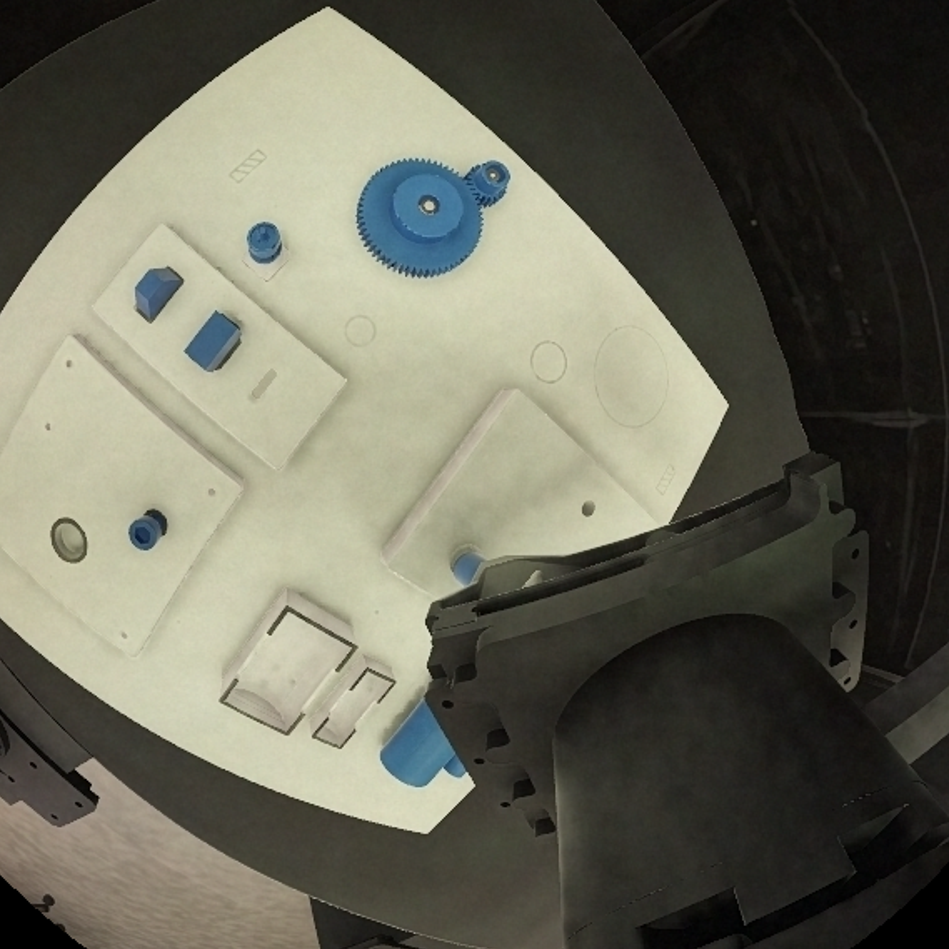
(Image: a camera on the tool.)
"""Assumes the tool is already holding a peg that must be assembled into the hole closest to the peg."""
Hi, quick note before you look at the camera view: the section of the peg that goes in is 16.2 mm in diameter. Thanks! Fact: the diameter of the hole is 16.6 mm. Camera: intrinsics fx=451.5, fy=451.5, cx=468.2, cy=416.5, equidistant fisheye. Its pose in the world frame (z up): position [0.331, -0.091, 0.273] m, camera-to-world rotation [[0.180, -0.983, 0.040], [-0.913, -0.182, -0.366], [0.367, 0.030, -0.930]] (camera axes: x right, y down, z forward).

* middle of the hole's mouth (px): (466, 560)
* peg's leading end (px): (469, 568)
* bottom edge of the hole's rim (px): (466, 577)
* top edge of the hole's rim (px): (466, 544)
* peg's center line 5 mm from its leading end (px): (473, 571)
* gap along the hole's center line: 11.5 mm
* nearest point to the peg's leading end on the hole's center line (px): (475, 568)
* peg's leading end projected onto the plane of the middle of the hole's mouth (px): (460, 560)
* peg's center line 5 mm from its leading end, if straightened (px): (473, 572)
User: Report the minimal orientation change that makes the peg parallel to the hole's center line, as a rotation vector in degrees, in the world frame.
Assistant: [1, -5, 0]
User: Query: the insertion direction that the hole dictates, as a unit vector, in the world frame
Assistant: [0.00, 0.00, -1.00]
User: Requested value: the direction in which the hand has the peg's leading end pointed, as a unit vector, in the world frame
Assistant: [-0.08, -0.02, -1.00]
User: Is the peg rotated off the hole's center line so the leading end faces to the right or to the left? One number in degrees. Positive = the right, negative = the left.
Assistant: 0.5
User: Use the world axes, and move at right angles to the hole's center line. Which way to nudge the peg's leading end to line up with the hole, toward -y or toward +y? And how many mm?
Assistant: 2.9 mm -y
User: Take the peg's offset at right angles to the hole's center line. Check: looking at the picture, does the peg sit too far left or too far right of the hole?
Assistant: Too far left
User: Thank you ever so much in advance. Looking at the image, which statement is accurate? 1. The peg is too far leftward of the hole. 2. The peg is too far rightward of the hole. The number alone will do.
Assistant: 1
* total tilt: 4.7°
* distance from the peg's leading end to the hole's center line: 2.9 mm
